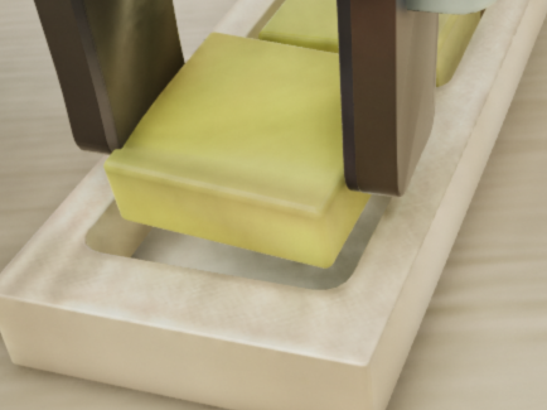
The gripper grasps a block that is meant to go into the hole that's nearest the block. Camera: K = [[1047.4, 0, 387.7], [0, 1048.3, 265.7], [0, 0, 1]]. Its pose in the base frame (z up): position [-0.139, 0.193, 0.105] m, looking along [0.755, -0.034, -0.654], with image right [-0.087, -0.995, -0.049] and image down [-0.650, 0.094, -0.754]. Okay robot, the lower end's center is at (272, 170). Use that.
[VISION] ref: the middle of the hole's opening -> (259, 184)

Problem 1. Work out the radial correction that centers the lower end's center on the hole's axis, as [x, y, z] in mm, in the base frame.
[0.2, 2.1, 0.0]
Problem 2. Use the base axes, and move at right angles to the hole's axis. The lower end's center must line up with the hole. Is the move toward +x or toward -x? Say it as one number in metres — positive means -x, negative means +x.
-0.0002
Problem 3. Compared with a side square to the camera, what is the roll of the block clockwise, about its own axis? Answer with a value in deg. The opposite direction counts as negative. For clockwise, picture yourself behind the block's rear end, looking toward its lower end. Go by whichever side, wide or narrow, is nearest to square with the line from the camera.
33.4
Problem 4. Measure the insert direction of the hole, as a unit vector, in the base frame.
[0.00, 0.00, -1.00]
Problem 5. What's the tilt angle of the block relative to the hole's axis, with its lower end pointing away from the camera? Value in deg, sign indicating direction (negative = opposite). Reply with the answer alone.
6.2
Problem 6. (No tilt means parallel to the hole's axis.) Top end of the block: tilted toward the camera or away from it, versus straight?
Toward
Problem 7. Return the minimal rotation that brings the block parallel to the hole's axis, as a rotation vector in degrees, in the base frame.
[2, 6, 0]
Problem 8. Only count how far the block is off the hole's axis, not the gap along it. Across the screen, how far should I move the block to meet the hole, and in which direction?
2.1 mm to the left
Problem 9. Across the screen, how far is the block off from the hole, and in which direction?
2.1 mm to the right
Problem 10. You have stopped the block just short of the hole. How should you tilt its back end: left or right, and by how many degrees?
Right, 2.5°
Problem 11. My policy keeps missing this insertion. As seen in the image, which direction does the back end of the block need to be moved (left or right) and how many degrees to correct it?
Right, 2.5 degrees
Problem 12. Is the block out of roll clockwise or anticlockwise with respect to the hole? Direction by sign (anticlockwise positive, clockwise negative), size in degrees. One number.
-4.5
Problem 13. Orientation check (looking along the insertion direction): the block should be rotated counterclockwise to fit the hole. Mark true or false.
True
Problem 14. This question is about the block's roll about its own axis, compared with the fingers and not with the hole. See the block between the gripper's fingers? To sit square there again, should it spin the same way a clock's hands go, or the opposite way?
It should spin the opposite way to a clock's hands, by 5.7°.
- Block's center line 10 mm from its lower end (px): (261, 117)
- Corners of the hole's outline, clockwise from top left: (194, 98), (425, 128), (343, 294), (73, 247)
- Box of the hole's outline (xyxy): [73, 98, 425, 294]
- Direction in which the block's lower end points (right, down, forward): [0.07, 0.67, 0.74]
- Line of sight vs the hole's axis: 54.3°
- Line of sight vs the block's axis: 48.7°
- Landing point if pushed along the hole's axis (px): (274, 183)
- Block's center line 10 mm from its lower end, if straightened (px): (263, 112)
